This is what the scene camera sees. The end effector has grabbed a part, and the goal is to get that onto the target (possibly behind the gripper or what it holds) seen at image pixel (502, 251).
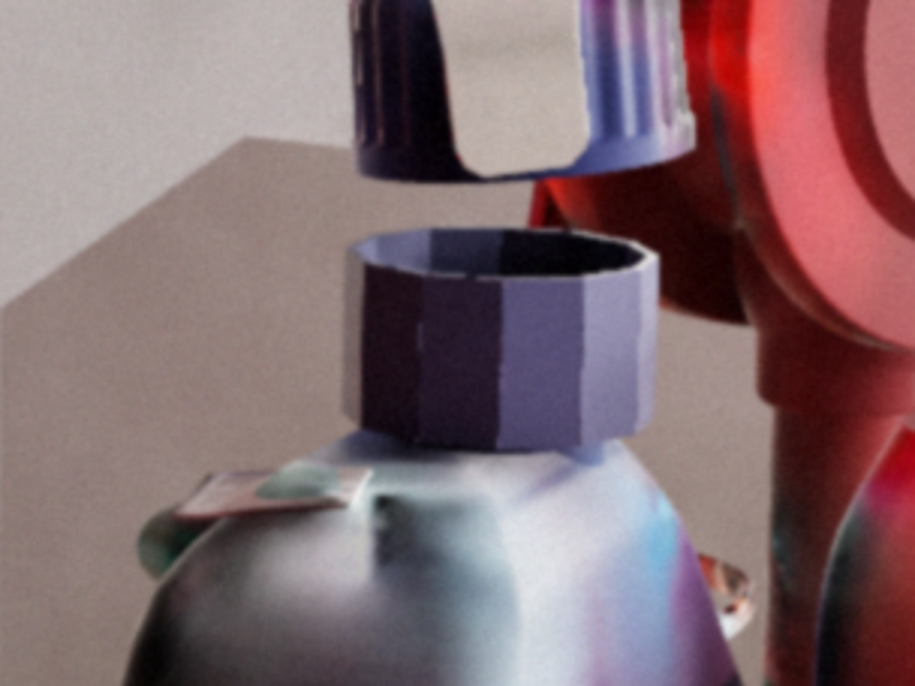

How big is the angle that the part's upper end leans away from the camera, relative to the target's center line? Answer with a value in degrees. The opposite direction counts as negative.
0
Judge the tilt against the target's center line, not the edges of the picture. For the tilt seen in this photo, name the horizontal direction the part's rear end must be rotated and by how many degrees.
Right, 6°
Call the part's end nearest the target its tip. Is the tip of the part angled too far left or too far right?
Too far right
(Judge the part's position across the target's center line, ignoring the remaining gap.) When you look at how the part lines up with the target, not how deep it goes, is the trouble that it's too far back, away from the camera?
Yes
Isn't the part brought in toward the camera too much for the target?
No
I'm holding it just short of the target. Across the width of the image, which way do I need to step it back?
To the left.
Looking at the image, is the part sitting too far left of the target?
No
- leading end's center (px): [524, 155]
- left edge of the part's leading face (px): [353, 167]
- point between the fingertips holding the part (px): [521, 142]
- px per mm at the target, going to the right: 7.3
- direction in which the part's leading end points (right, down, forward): [0.06, 0.98, 0.16]
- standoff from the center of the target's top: 10.2 mm
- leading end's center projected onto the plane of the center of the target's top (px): [522, 226]
